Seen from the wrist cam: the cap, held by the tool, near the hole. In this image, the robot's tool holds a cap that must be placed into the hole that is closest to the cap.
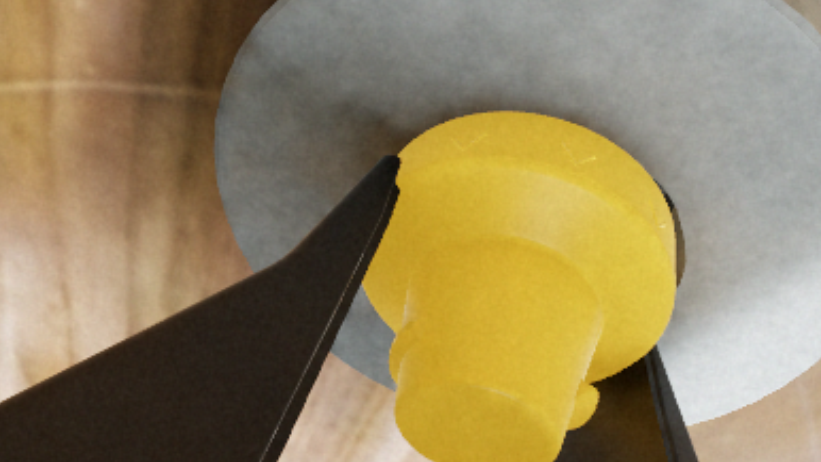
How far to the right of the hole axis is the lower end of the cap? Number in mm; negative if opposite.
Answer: -1.1

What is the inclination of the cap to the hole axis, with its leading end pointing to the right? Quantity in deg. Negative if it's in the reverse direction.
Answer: 1

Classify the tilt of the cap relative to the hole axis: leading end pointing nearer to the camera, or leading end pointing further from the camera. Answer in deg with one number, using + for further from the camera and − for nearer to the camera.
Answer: 0

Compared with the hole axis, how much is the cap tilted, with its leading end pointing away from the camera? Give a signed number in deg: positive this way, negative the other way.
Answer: 0

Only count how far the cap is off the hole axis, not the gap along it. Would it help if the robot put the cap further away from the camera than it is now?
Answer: Yes

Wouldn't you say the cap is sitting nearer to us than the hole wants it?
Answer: Yes
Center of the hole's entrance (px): (526, 251)
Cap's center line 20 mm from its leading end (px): (494, 354)
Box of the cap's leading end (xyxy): [378, 111, 674, 337]
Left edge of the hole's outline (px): (377, 219)
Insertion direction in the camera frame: [0.18, -0.63, 0.75]
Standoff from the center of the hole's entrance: 1.7 mm
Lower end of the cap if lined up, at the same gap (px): (525, 259)
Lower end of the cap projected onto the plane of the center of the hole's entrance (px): (523, 229)
